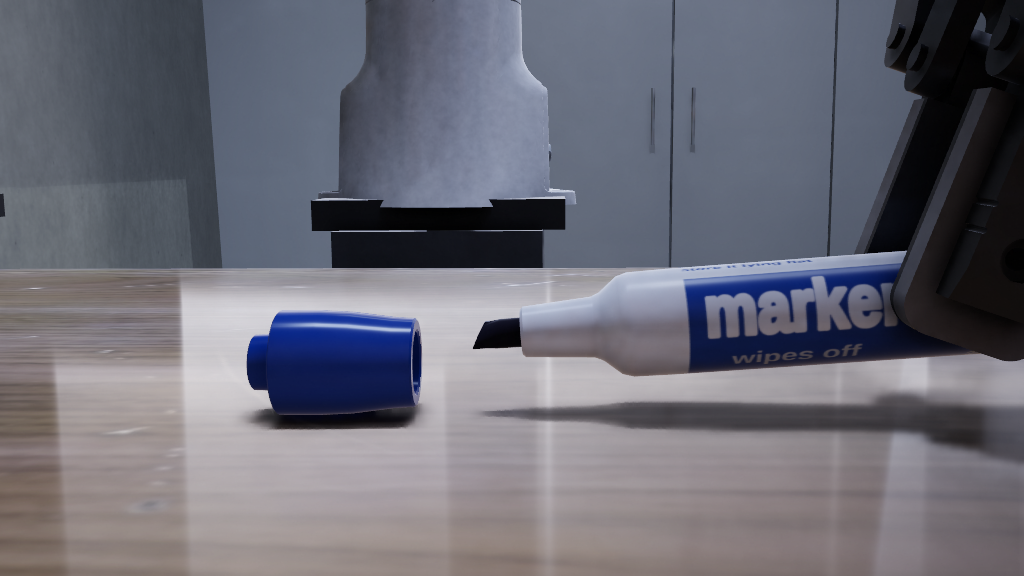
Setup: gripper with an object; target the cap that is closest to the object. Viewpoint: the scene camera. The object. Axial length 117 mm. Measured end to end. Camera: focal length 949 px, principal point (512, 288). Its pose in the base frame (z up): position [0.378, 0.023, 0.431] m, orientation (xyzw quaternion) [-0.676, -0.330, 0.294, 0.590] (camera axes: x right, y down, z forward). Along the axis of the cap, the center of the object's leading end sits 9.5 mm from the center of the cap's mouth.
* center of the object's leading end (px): (472, 340)
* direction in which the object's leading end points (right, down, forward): [-1.00, 0.07, 0.07]
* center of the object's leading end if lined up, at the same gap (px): (471, 362)
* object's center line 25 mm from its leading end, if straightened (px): (617, 340)
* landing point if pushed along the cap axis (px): (417, 340)
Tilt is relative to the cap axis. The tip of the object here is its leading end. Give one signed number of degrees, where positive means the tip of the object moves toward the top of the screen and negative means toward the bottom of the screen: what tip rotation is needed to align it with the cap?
3.9
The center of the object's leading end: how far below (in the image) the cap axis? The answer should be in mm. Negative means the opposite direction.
-3.8
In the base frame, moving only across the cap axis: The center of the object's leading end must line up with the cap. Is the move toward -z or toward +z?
-z
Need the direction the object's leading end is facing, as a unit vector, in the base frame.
[-0.65, -0.76, -0.07]
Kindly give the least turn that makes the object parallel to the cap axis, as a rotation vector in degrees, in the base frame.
[-3, 3, 1]
